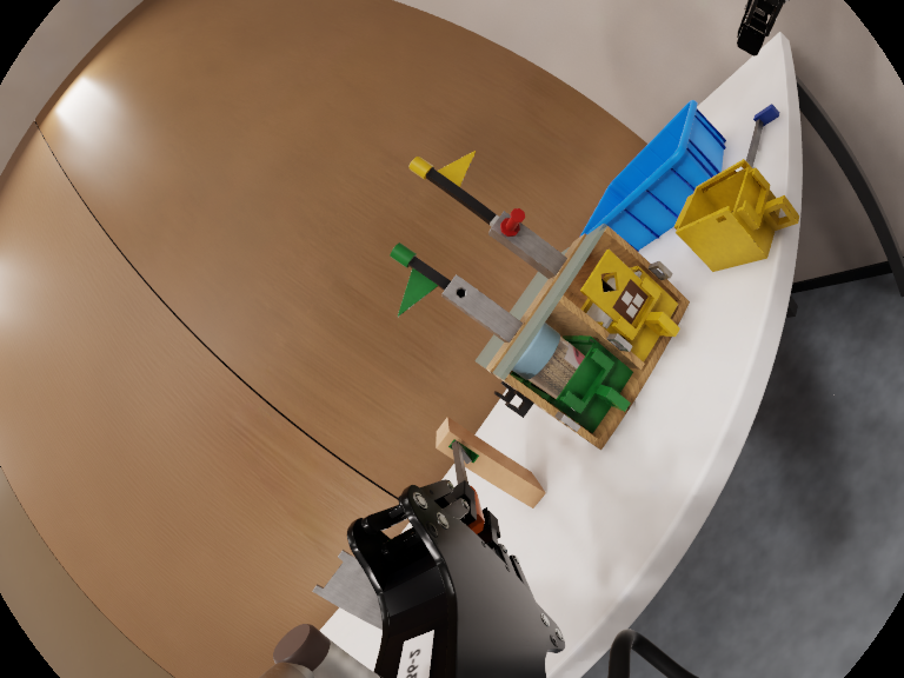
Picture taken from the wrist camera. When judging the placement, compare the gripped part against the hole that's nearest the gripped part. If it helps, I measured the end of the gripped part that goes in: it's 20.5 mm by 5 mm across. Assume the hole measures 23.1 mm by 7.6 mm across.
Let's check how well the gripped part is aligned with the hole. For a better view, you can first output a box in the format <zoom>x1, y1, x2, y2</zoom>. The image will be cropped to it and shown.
<zoom>420, 380, 540, 500</zoom>
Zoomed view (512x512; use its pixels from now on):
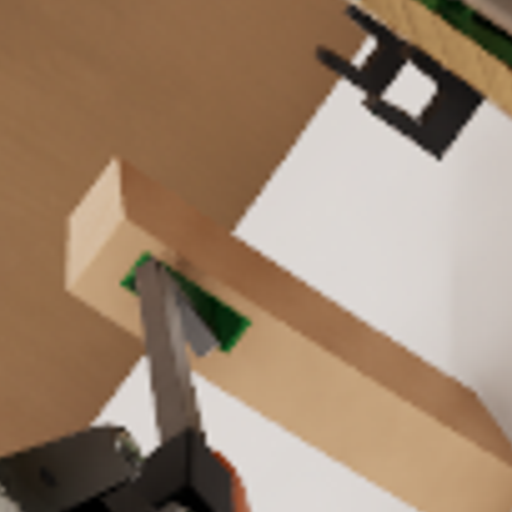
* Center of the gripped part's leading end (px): (176, 303)
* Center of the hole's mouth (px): (186, 303)
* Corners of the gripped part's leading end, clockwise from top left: (133, 269), (154, 254), (218, 336), (197, 351)
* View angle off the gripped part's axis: 17.7°
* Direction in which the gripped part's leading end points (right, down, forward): [-0.04, 0.01, 1.00]

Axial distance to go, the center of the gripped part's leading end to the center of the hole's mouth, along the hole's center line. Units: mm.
Can't tell exactly at this size: about 0 to 7 mm. A closer look would help.
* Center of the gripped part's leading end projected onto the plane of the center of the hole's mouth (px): (175, 299)
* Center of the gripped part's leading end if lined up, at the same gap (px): (187, 307)
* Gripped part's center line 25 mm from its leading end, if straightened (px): (185, 348)

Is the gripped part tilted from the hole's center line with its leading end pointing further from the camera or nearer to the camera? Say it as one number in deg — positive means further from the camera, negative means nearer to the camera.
1.0

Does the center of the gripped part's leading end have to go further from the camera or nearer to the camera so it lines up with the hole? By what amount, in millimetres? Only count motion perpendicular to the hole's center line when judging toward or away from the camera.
1 mm further

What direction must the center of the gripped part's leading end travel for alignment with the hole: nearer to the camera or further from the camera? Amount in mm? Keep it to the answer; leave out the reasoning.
1 mm further

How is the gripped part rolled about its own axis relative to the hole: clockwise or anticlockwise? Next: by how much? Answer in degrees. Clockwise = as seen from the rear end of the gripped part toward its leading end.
18.2° clockwise

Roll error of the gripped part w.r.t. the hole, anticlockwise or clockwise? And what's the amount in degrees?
18.2° clockwise
